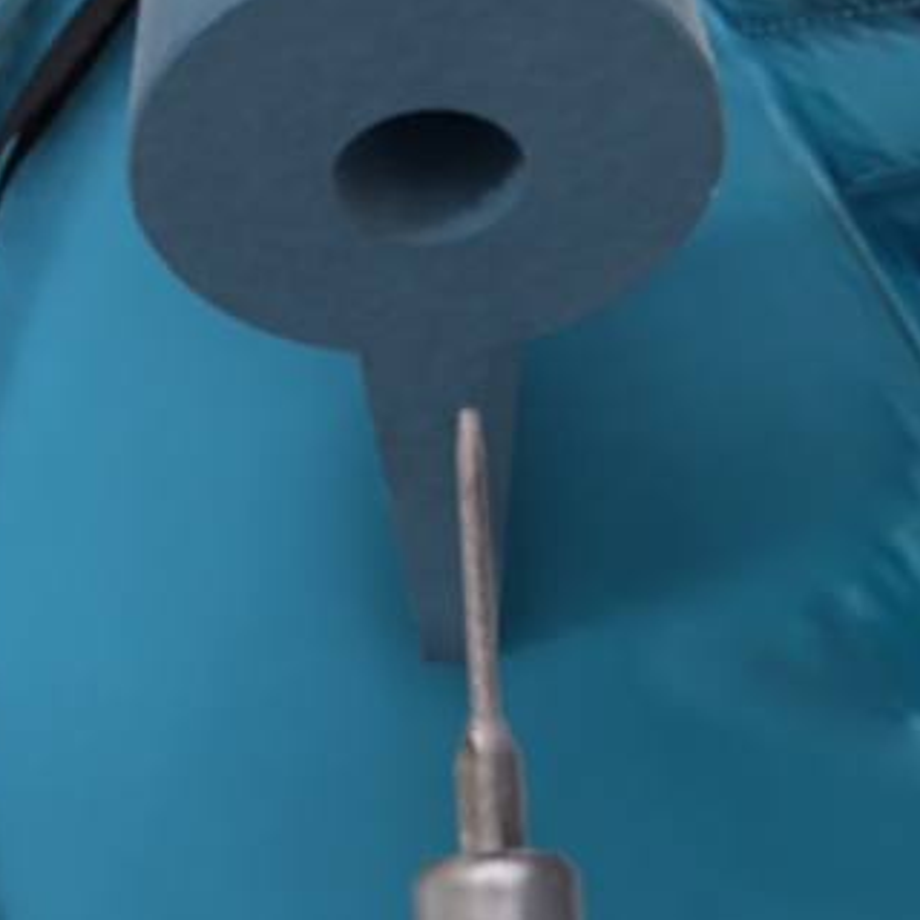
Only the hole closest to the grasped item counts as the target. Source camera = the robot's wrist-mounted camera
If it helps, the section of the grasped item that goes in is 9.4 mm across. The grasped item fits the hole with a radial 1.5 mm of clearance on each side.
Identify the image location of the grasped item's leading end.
(468, 407)
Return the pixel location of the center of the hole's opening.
(429, 179)
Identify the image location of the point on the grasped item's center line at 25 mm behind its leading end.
(492, 832)
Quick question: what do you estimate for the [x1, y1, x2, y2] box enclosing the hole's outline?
[330, 108, 527, 243]
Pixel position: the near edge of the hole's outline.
(421, 109)
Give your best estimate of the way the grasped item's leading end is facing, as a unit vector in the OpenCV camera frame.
[-0.06, -0.99, 0.09]
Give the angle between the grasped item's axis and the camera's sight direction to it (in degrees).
69°
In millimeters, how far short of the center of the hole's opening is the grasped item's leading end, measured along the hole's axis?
15.3 mm
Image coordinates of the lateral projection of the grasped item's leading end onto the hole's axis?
(446, 369)
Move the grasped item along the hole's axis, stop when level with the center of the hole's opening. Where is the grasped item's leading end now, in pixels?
(449, 220)
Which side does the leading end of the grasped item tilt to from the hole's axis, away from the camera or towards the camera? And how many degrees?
Towards, 14°
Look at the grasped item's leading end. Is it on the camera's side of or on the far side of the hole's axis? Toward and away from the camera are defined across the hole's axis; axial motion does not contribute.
Far side
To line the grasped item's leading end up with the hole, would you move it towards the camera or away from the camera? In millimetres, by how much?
Towards, 4.0 mm
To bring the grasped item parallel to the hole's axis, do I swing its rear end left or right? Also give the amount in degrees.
Right, 2°
